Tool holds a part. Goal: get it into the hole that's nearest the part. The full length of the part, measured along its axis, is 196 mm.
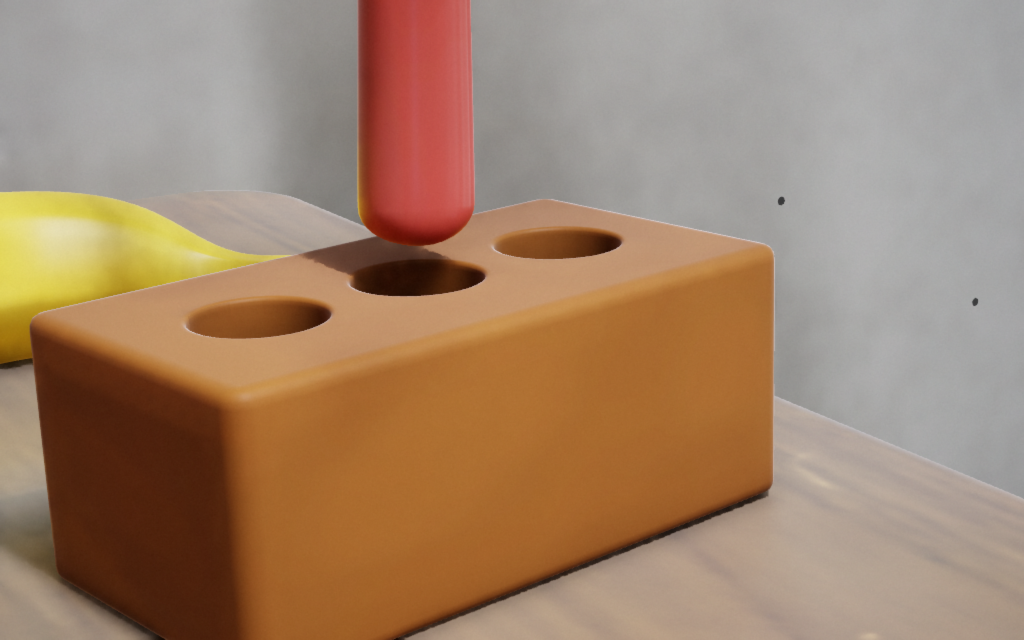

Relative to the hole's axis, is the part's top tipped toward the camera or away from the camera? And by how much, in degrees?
6° away
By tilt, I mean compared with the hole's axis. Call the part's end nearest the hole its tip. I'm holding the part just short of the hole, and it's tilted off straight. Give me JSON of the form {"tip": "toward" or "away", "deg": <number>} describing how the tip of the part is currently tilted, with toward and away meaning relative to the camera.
{"tip": "toward", "deg": 6}
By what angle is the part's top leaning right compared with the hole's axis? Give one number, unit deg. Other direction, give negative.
0
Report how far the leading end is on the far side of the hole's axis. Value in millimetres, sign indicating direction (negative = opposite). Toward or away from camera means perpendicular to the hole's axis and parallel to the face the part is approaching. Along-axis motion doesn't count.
3.1
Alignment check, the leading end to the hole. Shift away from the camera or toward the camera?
Toward
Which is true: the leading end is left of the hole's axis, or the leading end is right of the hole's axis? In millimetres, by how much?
0.2 mm right
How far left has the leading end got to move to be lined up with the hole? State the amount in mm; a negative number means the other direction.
0.2
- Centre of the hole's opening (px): (417, 278)
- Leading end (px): (417, 244)
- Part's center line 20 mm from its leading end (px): (411, 108)
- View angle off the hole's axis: 76°
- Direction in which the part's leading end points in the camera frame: [0.03, 0.99, 0.16]
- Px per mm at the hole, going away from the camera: 1.7
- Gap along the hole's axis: 4.3 mm
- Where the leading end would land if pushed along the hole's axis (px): (418, 272)
